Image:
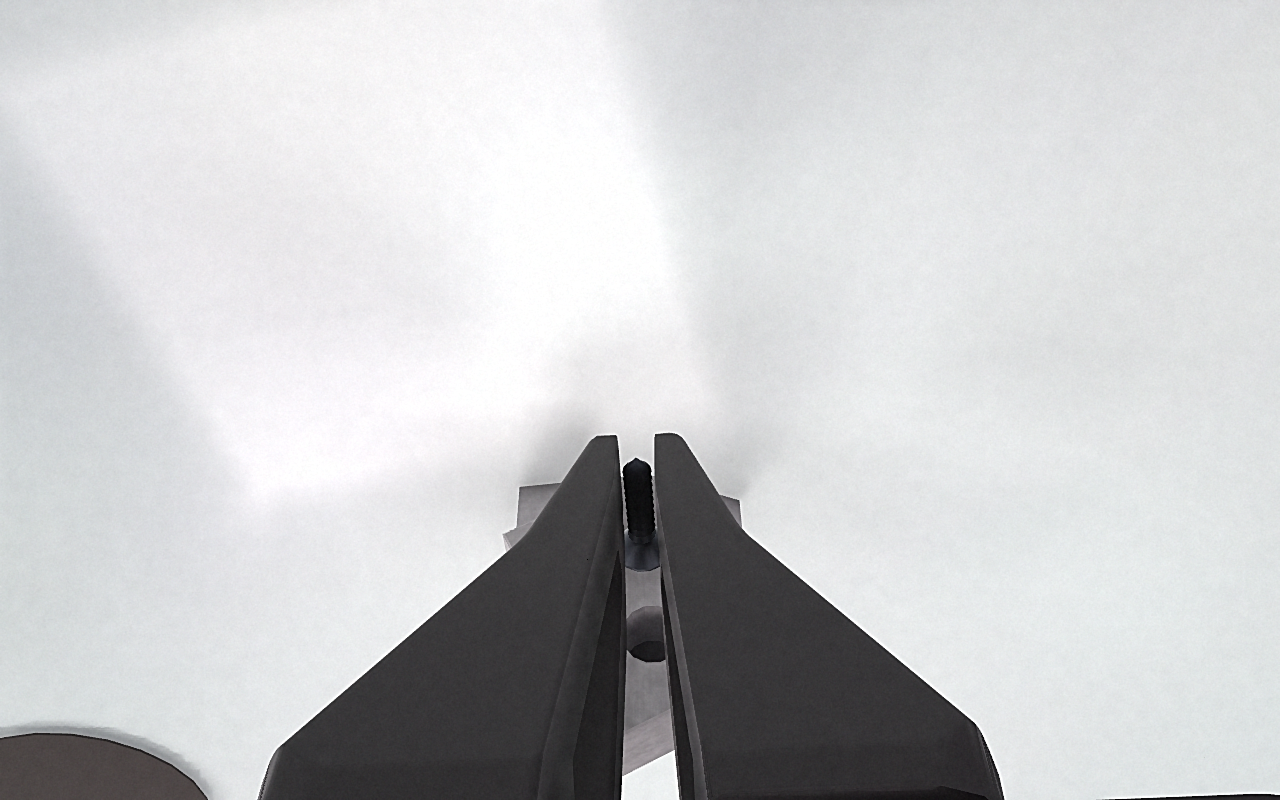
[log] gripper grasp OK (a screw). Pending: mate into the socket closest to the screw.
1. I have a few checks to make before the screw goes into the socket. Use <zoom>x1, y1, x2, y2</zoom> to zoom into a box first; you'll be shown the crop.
<zoom>480, 460, 800, 780</zoom>
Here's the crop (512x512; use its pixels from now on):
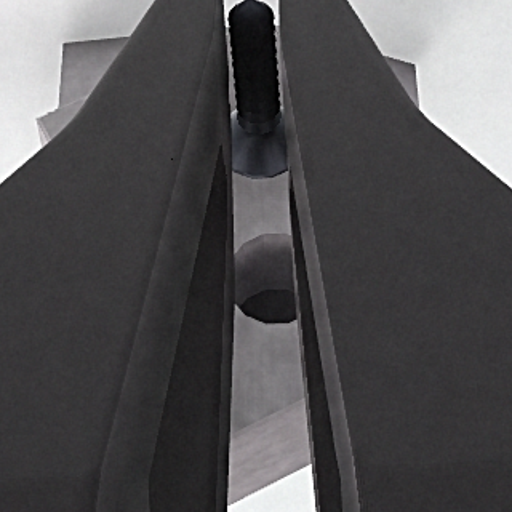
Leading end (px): [261, 142]
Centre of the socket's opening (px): [275, 278]
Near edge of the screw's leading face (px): [262, 179]
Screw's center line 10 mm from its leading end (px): [255, 68]
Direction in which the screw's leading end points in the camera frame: [0.05, 0.66, 0.75]
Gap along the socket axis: 17 mm
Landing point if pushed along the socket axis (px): [264, 235]

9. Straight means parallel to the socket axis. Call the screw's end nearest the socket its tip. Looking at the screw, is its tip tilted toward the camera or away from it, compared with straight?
toward

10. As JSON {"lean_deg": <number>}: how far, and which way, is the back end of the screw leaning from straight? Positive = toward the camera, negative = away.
{"lean_deg": -6}

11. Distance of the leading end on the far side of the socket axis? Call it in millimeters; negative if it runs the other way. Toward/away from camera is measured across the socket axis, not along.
4

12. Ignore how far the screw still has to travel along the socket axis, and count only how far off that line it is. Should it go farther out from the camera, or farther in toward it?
Farther in toward the camera, 4 mm.

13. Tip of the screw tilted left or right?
Right

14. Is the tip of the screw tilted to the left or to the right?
The tip is tilted to the right.
